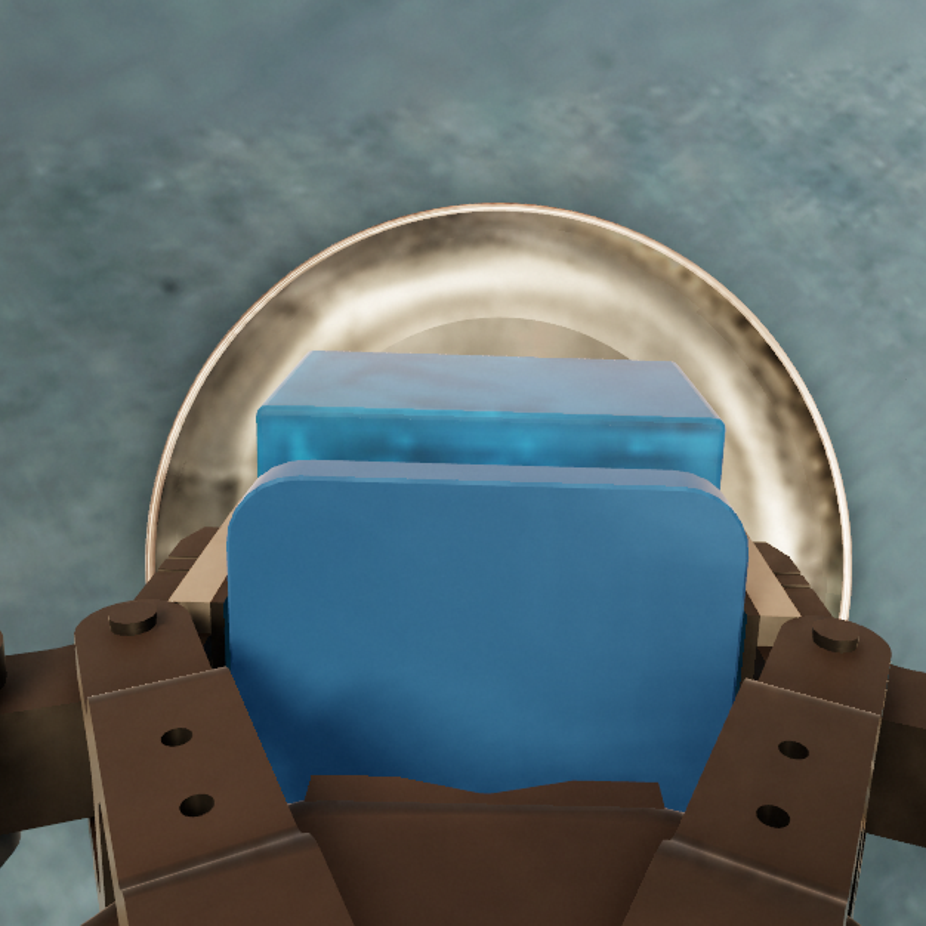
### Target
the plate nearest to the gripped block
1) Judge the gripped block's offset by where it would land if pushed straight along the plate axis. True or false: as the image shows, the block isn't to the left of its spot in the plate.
False
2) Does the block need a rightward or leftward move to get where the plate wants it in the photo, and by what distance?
Rightward, 5 mm
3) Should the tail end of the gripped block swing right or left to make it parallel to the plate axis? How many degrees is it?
Right, 4°
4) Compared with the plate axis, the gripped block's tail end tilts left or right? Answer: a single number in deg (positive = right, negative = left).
-4
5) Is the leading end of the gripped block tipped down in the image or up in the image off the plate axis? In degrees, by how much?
Up, 26°
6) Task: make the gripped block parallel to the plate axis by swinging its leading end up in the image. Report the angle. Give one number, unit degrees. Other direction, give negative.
-26
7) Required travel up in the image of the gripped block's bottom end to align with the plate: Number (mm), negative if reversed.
-1
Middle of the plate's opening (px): (509, 534)
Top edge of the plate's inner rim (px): (509, 209)
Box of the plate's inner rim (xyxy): [155, 211, 842, 911]
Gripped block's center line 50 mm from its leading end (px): (483, 691)
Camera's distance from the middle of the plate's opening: 18.6 cm
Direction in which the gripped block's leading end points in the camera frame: [-0.01, -0.23, 0.97]
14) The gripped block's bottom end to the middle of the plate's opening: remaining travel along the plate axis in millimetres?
Can't tell exactly from nearly end-on: roughly 14 to 33 mm. A side view would settle it.
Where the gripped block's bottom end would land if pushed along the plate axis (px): (481, 532)
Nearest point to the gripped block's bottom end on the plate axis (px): (518, 531)
